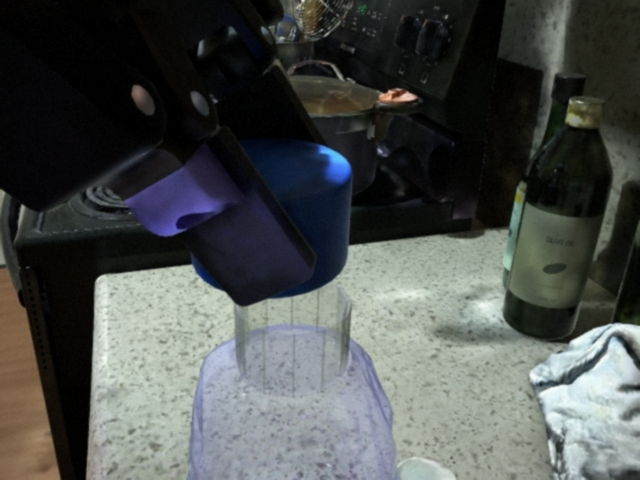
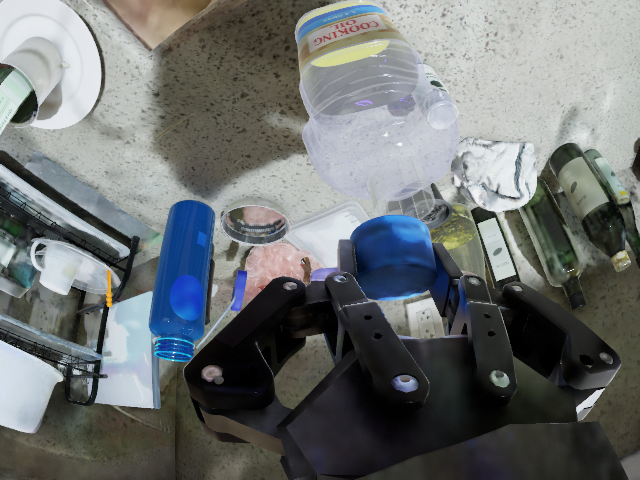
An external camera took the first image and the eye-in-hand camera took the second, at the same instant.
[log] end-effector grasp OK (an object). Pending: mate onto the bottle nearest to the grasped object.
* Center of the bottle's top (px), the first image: (293, 301)
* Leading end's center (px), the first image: (270, 256)
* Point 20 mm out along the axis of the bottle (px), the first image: (294, 242)
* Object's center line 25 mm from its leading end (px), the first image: (268, 171)
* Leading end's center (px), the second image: (389, 237)
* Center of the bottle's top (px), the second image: (405, 207)
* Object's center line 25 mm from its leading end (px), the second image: (394, 282)
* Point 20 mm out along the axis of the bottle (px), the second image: (413, 236)
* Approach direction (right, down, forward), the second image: [-0.07, -0.84, 0.54]
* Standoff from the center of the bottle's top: 0.0221 m
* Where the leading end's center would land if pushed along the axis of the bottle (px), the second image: (382, 204)
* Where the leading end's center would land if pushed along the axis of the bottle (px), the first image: (270, 324)
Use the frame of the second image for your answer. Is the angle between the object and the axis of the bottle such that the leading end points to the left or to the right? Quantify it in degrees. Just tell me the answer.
Right, 4.2°
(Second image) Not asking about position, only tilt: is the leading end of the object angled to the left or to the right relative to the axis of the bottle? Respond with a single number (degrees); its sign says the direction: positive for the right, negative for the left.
4.2
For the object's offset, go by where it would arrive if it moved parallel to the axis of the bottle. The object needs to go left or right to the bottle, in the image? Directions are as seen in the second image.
Right
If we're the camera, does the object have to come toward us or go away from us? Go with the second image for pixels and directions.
away from us
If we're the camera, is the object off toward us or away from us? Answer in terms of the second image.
toward us
